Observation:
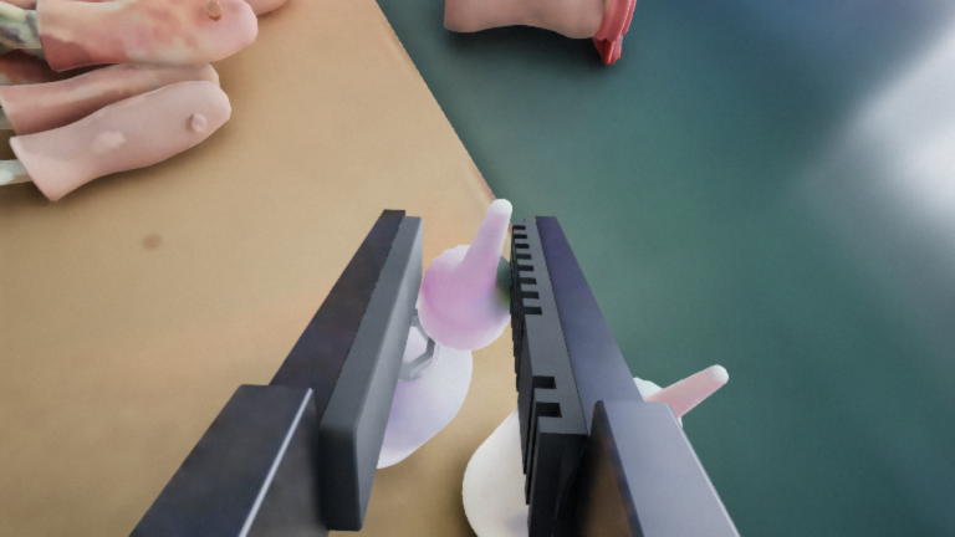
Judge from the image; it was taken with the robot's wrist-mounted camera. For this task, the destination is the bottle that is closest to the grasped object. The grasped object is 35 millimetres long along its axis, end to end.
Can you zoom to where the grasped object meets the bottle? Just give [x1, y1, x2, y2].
[290, 150, 570, 430]
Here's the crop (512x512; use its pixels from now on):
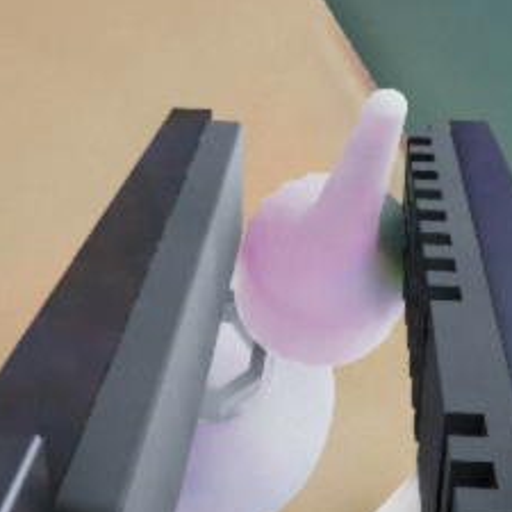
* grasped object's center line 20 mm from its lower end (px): [348, 197]
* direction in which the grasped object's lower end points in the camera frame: [-0.16, 0.44, 0.88]
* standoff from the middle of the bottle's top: 4 mm

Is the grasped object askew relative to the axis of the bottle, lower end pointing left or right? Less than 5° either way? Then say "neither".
neither

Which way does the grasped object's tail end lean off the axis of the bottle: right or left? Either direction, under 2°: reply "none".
none
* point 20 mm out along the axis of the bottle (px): [213, 262]
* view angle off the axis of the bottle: 18.8°
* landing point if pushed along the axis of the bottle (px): [311, 304]

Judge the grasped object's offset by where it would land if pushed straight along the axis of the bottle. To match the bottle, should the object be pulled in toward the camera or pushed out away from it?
Pulled in

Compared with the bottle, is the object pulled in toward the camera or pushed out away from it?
Pushed out
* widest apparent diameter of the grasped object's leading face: 167 px
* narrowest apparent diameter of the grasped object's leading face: 154 px
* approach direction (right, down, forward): [-0.14, 0.43, 0.89]
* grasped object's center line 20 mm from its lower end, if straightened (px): [345, 200]
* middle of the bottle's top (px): [206, 341]

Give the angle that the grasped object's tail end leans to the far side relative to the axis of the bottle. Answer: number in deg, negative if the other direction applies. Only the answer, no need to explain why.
0.9

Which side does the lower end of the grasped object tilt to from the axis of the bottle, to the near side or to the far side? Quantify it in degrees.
0.9° to the near side
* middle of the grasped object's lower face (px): [315, 290]
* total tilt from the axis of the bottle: 1.1°
